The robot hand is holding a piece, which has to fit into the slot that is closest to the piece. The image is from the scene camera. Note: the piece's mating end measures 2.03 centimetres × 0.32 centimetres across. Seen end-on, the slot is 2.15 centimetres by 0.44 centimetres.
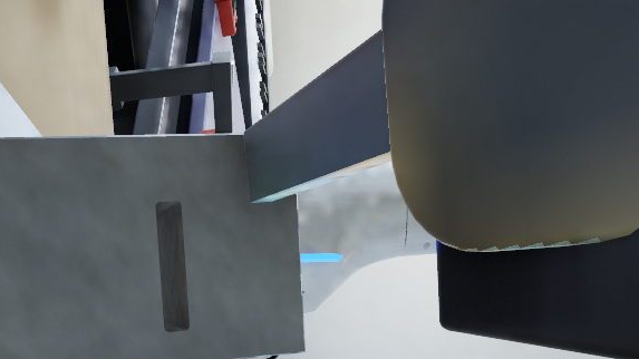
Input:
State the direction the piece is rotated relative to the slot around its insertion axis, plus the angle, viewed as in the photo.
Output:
counterclockwise, 2°

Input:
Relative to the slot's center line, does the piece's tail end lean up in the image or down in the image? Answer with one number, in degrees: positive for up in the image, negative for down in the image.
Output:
-1

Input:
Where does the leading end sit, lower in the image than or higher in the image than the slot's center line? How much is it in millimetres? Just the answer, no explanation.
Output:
11.2 mm higher
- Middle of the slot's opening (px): (172, 266)
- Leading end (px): (258, 166)
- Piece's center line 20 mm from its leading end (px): (341, 121)
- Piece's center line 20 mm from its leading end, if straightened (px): (341, 119)
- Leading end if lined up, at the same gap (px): (218, 260)
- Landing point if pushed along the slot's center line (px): (201, 199)
